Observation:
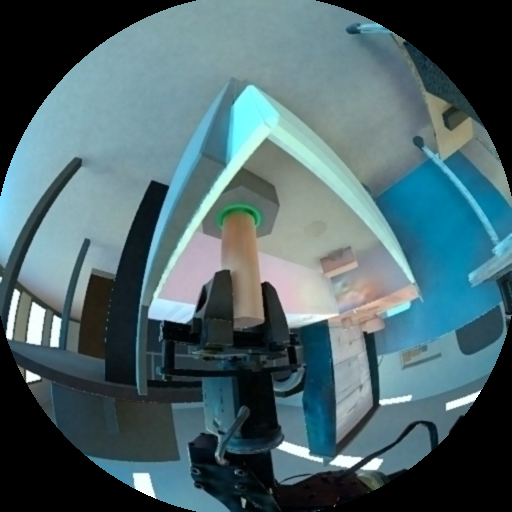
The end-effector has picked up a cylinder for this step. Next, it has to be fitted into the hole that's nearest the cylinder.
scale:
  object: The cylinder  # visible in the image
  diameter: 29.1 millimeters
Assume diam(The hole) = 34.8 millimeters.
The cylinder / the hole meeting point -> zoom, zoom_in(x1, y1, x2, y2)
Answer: zoom_in(130, 140, 310, 320)
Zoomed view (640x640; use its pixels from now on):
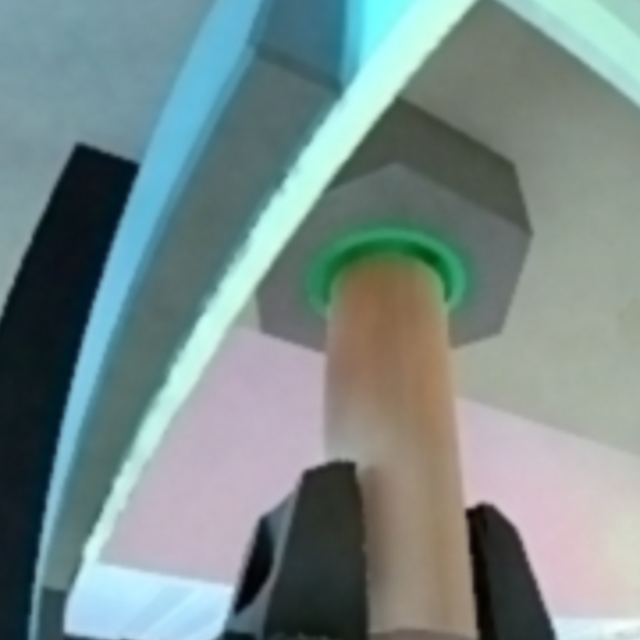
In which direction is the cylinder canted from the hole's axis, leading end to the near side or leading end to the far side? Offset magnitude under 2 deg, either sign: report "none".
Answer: Far side
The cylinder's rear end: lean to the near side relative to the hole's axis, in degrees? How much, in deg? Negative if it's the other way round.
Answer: 4
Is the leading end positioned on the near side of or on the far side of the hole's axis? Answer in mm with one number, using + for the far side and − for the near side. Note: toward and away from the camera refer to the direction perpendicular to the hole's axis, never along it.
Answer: -0.4
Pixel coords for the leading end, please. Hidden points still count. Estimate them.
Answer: [386, 295]
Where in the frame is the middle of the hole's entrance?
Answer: [386, 287]
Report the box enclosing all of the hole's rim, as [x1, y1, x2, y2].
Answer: [319, 238, 453, 328]
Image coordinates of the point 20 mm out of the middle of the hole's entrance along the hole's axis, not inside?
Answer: [389, 348]
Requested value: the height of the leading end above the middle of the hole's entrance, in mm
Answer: 3.4
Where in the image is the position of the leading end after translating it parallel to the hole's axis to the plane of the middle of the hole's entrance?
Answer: [386, 286]
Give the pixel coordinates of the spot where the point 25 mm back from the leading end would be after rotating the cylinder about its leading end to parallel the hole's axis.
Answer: [390, 376]
